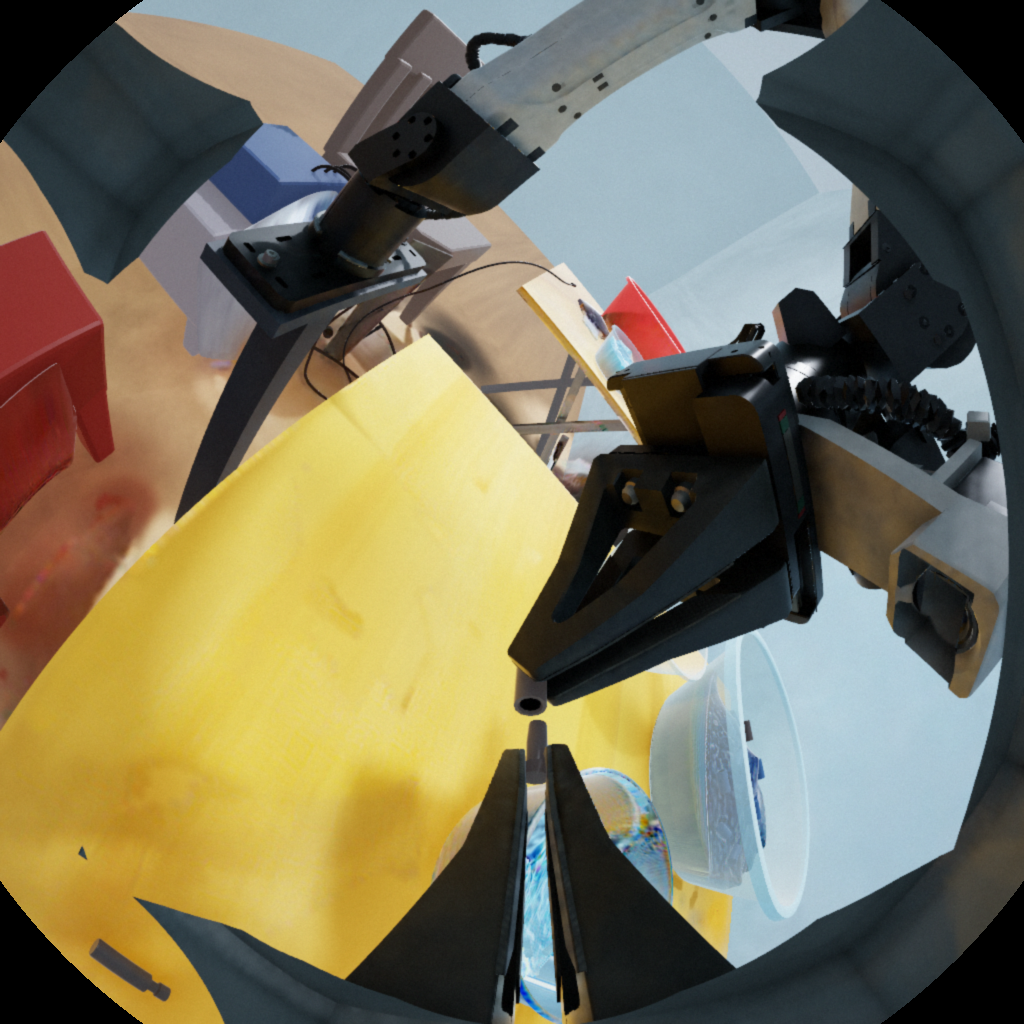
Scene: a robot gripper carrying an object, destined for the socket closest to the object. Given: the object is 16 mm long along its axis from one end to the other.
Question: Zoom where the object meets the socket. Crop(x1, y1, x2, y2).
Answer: crop(480, 670, 610, 800)
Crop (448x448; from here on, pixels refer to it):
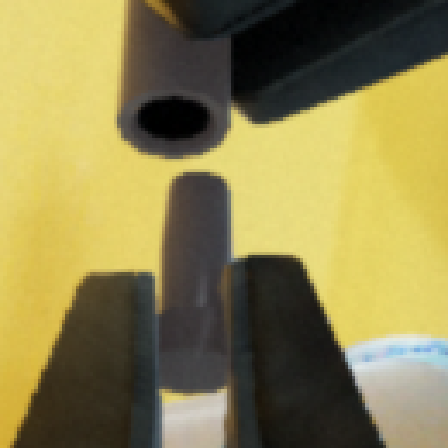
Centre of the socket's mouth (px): [173, 124]
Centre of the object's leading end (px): [199, 189]
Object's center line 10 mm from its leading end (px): [194, 300]
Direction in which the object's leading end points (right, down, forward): [0.07, -0.42, 0.90]
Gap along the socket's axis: 5 mm
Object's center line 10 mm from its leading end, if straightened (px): [193, 299]
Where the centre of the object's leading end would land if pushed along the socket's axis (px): [201, 142]
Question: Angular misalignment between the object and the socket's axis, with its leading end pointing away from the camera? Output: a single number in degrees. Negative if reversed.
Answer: -1
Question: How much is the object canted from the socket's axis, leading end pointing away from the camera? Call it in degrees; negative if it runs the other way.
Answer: -1
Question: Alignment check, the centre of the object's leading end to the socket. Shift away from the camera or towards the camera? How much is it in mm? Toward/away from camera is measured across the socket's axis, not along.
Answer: 2 mm towards
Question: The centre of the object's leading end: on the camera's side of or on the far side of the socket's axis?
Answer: Far side
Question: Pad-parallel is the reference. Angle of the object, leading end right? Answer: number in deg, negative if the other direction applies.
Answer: 3
